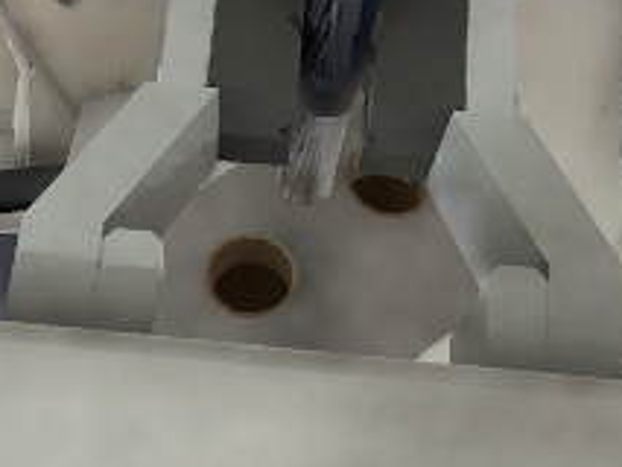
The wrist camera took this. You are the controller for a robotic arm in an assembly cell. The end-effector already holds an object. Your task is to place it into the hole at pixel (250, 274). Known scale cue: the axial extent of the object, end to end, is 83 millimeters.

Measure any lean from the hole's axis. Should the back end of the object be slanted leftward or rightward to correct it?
It should be slanted leftward.

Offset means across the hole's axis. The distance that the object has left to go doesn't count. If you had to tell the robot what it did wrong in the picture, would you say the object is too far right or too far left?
I'd say it's too far right.

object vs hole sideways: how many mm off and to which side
7.9 mm, right

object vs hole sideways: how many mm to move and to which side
7.9 mm, left

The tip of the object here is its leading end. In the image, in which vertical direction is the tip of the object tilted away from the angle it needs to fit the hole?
Down

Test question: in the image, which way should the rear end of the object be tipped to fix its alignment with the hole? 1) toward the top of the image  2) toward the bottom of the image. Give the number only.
2

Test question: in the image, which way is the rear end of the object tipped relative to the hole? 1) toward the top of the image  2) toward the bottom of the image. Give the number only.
1

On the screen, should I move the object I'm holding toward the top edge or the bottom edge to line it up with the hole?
bottom

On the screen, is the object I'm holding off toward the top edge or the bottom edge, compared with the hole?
top

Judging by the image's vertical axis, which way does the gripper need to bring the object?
Down
